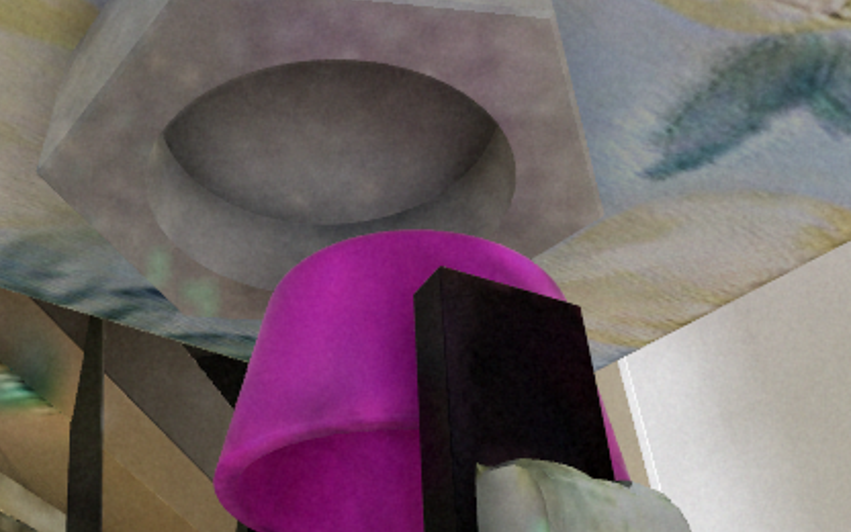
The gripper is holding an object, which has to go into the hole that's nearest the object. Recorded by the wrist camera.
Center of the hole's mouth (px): (330, 197)
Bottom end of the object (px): (415, 304)
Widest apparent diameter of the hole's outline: 371 px
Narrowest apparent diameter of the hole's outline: 235 px
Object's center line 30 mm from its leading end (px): (417, 479)
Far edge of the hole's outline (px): (342, 295)
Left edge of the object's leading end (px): (279, 303)
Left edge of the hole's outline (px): (150, 209)
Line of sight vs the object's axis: 58.3 degrees
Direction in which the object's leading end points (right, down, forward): [0.06, -0.77, 0.64]
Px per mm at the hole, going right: 6.2
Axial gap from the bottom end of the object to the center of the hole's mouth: 9.5 mm
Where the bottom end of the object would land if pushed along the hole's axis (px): (410, 258)
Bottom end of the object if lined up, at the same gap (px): (331, 245)
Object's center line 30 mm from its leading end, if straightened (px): (432, 479)

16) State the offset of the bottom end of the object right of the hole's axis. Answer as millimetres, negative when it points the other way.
12.8

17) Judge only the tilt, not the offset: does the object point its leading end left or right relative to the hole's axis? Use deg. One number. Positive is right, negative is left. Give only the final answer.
4.1

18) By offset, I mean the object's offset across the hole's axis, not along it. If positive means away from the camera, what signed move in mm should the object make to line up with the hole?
-18.7 mm
